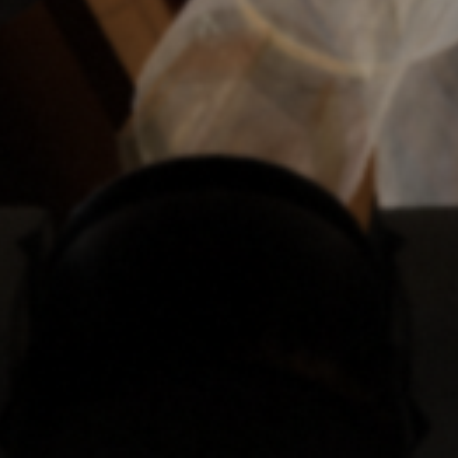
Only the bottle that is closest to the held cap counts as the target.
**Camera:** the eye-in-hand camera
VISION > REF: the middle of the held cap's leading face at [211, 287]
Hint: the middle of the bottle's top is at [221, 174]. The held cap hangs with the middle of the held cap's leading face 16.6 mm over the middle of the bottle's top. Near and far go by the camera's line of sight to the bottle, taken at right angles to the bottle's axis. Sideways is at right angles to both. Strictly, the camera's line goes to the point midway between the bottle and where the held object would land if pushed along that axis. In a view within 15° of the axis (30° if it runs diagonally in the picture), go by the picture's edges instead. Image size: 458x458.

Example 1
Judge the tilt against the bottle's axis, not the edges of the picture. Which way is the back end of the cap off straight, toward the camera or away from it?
Away from the camera, by 8°.
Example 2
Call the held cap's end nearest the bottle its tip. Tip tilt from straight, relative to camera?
8° toward the camera.
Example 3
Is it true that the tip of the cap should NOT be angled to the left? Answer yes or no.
yes
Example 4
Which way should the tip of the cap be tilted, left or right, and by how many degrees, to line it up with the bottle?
Right, 19 degrees
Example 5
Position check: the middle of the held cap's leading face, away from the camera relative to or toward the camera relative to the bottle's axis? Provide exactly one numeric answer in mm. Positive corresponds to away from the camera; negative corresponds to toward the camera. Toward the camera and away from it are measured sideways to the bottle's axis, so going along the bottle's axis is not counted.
0.5
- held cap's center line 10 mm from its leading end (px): [211, 393]
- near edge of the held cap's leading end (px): [282, 162]
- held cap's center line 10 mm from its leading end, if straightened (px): [179, 362]
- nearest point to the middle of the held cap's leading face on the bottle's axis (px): [176, 260]
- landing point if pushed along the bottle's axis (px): [251, 196]
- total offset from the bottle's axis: 3.9 mm
